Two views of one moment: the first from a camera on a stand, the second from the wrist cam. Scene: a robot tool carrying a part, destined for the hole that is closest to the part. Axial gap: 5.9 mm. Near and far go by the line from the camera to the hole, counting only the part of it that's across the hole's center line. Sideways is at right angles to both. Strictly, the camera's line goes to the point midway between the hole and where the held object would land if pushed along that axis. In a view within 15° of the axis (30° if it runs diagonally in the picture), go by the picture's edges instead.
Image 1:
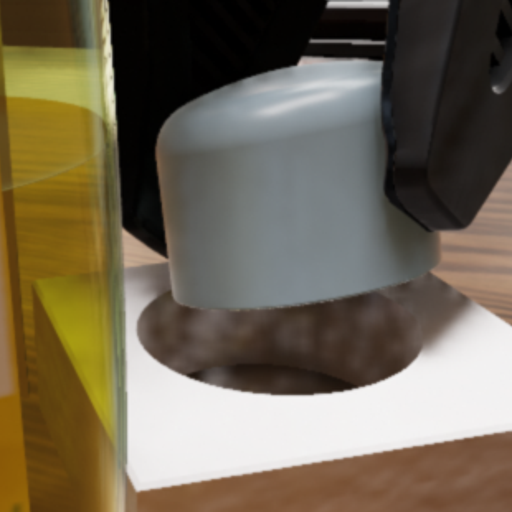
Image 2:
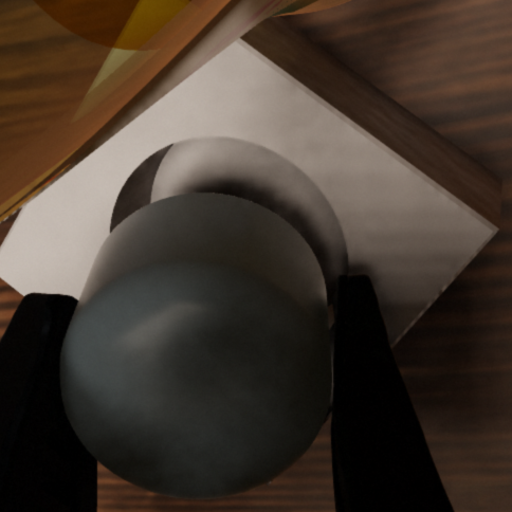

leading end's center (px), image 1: [301, 276]
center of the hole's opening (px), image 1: [274, 326]
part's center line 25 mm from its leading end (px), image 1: [282, 79]
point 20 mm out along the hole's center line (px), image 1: [289, 179]
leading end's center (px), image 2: [207, 301]
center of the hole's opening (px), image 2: [224, 258]
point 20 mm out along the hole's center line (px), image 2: [173, 318]
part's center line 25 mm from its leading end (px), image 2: [190, 411]
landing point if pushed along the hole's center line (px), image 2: [220, 285]
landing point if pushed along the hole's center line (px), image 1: [296, 316]
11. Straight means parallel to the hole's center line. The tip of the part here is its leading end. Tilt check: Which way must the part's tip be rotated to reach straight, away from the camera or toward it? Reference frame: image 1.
The tip must be rotated 11.3° away from the camera.
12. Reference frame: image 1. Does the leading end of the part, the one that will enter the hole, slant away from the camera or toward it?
toward
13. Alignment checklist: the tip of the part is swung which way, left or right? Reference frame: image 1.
right
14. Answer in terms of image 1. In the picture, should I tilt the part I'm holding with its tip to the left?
Yes
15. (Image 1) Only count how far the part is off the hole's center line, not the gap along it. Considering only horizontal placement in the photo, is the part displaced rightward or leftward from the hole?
It's displaced rightward.
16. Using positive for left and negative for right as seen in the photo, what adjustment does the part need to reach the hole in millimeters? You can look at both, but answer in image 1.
+2.7 mm
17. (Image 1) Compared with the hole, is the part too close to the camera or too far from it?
Too far
